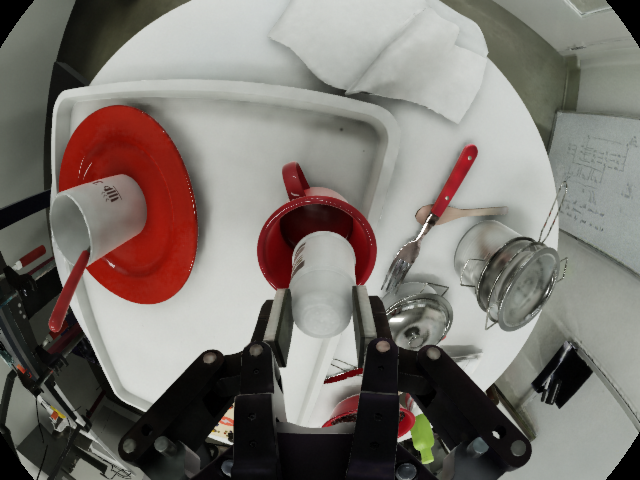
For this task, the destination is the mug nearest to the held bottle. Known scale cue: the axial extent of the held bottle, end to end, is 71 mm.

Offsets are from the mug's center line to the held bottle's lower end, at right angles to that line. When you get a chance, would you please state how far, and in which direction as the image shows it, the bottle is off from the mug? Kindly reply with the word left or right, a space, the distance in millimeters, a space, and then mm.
right 4.9 mm

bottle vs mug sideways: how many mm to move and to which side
4.9 mm, left

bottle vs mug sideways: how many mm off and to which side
4.9 mm, right

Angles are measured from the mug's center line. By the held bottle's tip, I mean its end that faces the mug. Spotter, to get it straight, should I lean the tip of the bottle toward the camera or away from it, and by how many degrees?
Toward the camera, 1.7°
